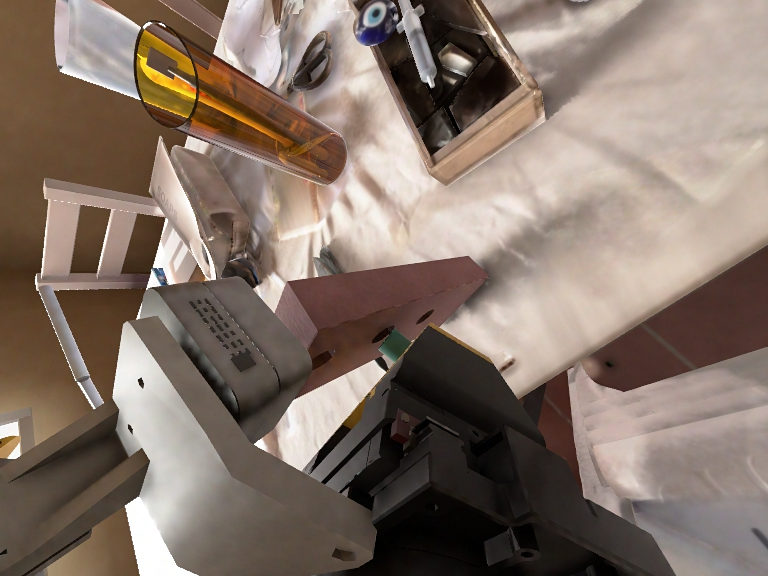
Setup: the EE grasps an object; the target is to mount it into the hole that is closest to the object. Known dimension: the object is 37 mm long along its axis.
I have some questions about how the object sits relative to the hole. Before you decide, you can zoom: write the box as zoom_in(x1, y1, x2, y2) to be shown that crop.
zoom_in(340, 290, 440, 390)
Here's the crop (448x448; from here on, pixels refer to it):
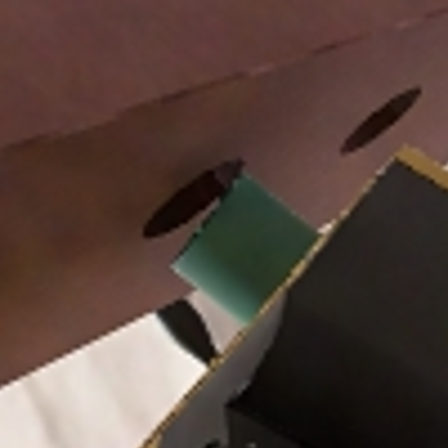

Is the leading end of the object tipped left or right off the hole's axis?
Left

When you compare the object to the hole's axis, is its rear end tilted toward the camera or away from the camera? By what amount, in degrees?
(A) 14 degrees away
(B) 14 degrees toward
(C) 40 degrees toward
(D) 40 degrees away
A

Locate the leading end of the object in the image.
[206, 217]

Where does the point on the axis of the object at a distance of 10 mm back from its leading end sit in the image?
[268, 267]

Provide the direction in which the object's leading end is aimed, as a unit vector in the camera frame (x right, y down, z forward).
[-0.78, -0.61, 0.11]

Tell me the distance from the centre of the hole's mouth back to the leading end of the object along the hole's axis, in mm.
5.6 mm

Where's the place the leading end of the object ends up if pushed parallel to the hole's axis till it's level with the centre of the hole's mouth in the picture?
[181, 182]

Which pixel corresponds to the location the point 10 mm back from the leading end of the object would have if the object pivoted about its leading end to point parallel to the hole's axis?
[254, 281]

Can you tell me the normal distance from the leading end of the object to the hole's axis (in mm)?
10.9 mm
